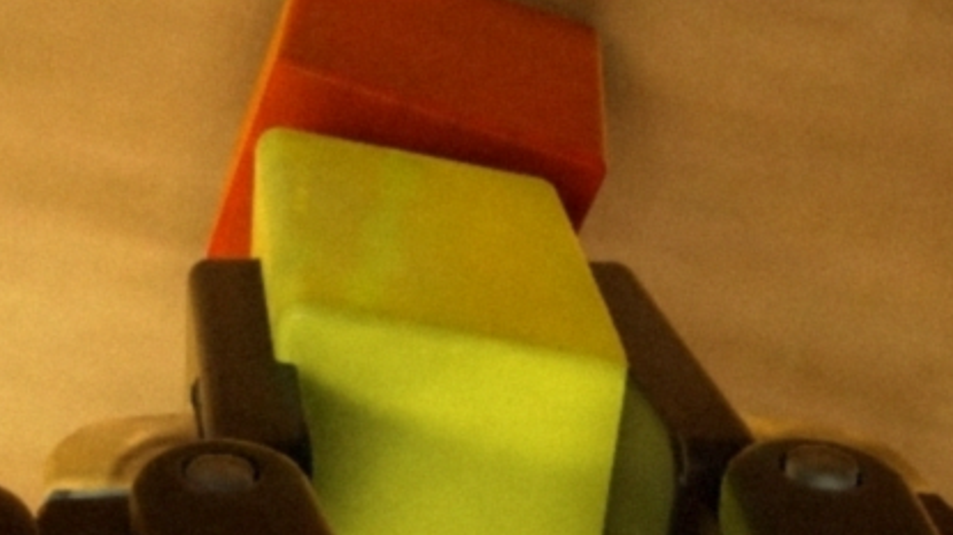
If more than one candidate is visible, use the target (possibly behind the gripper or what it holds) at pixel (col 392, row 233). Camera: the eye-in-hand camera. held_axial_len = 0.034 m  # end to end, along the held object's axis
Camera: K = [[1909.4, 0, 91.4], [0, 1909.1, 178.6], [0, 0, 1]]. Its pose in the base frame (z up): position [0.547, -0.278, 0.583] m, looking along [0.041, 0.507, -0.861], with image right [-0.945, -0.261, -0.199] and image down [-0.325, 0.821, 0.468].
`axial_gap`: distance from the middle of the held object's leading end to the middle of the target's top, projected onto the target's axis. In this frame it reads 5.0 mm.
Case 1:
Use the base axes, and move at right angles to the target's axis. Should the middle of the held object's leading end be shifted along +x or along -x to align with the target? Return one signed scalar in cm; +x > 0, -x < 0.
0.16
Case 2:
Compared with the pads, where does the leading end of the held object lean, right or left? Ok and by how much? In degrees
Right, 2 deg
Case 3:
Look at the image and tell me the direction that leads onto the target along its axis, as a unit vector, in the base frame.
[0.00, 0.00, -1.00]
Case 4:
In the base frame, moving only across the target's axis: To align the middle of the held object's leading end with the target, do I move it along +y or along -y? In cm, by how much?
-y, 0.23 cm
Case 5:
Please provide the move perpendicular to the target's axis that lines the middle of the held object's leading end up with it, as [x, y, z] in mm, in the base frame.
[1.6, -2.3, 0.0]
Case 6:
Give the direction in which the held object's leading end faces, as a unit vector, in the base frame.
[0.16, 0.09, -0.98]
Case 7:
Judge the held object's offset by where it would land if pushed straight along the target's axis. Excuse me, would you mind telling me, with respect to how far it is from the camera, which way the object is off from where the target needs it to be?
Too far from the camera
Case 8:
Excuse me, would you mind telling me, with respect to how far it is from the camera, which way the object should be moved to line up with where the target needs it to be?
Nearer the camera
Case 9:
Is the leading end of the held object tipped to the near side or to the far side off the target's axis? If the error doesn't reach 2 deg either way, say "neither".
Far side
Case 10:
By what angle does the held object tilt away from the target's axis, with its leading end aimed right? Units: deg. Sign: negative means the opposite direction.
-10
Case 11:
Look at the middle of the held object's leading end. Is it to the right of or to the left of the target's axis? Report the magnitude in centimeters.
Right, 0.10 cm
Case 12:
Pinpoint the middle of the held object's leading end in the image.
[396, 284]
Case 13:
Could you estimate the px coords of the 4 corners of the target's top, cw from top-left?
[277, 52], [613, 167], [500, 401], [189, 294]
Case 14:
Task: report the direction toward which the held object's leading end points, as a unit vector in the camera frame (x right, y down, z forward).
[0.02, -0.44, 0.90]
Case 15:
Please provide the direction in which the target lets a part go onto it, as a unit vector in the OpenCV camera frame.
[0.20, -0.47, 0.86]
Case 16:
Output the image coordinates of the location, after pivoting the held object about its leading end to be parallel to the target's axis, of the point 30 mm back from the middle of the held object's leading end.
[373, 474]
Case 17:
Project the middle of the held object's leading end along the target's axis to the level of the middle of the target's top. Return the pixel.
[399, 258]
